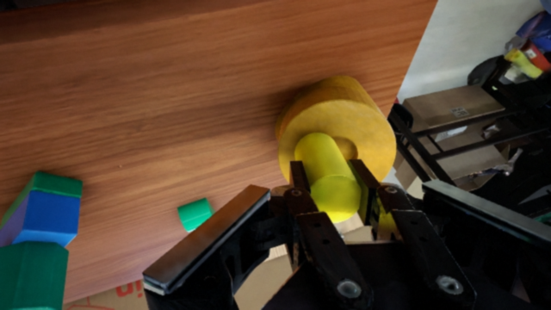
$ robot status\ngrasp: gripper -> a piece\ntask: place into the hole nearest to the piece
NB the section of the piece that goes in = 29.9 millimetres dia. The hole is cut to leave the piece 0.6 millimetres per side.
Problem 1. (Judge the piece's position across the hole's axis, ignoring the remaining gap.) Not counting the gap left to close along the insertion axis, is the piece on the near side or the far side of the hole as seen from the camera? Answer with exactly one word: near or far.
near
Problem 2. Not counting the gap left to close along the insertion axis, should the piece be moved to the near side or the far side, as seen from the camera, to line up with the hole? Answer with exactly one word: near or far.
far
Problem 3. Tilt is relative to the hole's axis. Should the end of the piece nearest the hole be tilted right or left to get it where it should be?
right
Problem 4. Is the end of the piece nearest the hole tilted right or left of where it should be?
left
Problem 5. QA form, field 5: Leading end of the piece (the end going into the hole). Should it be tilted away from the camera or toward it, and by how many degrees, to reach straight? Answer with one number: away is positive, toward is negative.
-3°
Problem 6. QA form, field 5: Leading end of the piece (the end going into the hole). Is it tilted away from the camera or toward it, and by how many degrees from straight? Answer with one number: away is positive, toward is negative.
3°
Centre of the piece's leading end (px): (315, 152)
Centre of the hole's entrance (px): (335, 155)
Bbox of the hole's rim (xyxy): [313, 136, 358, 174]
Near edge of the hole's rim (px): (332, 136)
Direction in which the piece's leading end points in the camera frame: [-0.02, -0.43, 0.90]
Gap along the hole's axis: 2.7 mm
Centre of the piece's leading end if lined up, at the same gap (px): (336, 157)
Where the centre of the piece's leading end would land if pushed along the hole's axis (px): (315, 150)
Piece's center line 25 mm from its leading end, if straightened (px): (318, 171)
